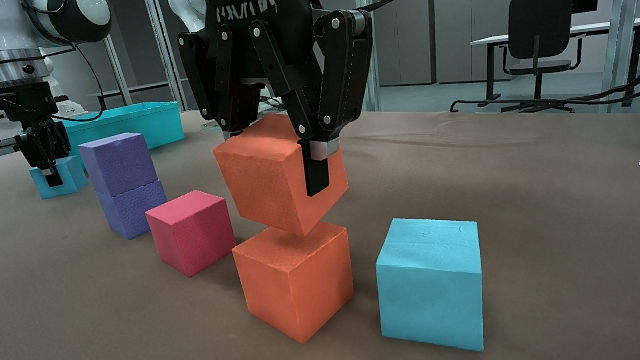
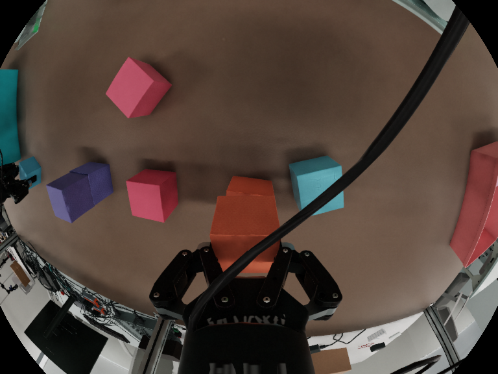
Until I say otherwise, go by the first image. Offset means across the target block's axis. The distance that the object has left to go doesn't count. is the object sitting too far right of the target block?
yes
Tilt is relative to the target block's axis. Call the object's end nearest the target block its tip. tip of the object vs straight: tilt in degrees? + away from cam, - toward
+10°
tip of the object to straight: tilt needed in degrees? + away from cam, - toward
-10°
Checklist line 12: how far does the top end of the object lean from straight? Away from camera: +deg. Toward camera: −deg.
-10°
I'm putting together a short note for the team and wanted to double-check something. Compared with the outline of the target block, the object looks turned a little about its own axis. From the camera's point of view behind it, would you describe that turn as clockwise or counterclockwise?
Counterclockwise
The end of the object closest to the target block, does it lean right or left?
It leans right.
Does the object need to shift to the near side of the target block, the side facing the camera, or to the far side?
near
